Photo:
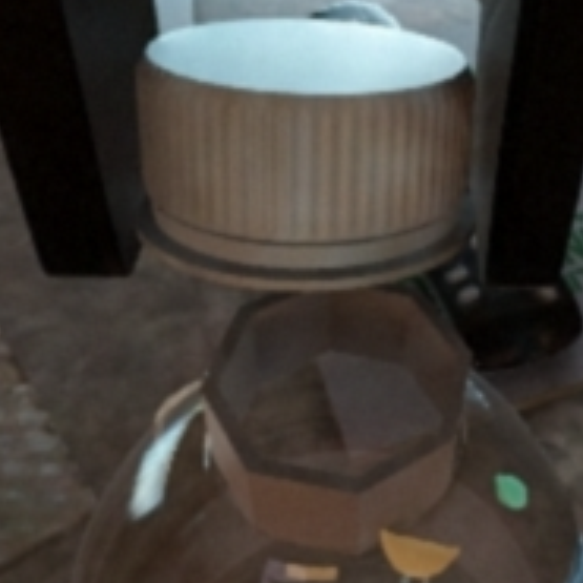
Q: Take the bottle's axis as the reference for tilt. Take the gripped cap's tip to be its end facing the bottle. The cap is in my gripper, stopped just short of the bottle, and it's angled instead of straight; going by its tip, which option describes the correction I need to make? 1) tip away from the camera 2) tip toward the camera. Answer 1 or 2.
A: 1
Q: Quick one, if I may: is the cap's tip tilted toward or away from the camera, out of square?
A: Toward
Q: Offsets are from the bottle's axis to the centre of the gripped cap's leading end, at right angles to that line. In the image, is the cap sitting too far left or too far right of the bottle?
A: Left
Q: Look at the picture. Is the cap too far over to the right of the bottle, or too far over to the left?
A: left
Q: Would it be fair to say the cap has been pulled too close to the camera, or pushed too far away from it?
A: pushed
